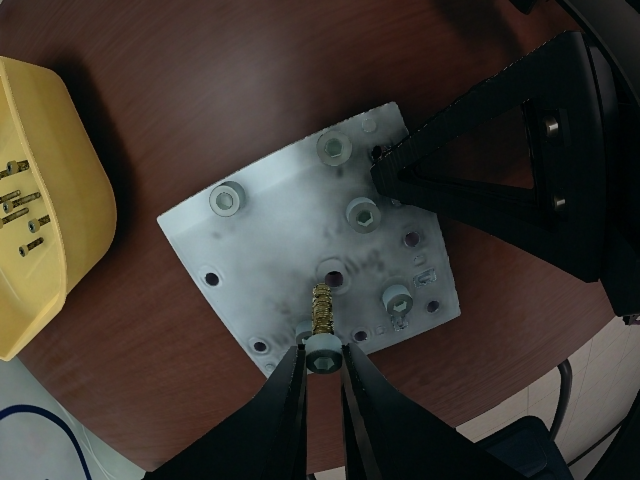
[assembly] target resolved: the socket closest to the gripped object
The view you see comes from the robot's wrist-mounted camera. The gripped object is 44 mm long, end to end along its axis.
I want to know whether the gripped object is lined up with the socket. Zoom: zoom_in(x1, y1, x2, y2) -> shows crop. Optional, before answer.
zoom_in(270, 250, 370, 350)
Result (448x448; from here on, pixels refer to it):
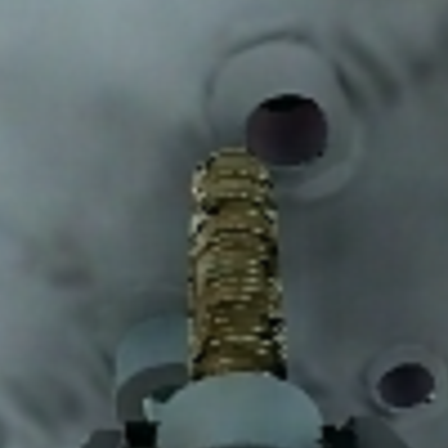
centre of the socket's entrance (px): x=287, y=133
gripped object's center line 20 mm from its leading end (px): x=237, y=301
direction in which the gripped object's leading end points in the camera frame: [-0.01, -0.40, 0.92]
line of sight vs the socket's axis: 30°
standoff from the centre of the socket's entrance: 2 mm
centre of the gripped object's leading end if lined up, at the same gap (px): x=288, y=141
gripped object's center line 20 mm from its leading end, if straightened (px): x=240, y=295
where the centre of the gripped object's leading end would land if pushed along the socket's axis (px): x=233, y=165

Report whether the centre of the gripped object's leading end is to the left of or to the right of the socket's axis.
left

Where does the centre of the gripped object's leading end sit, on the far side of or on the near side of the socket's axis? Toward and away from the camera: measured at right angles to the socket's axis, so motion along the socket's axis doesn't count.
far side

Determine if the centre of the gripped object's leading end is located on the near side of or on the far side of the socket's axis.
far side

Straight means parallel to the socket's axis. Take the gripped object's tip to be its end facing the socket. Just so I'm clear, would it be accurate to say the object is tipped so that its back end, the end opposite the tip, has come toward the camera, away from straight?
No

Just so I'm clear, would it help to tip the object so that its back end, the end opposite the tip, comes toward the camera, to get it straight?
Yes
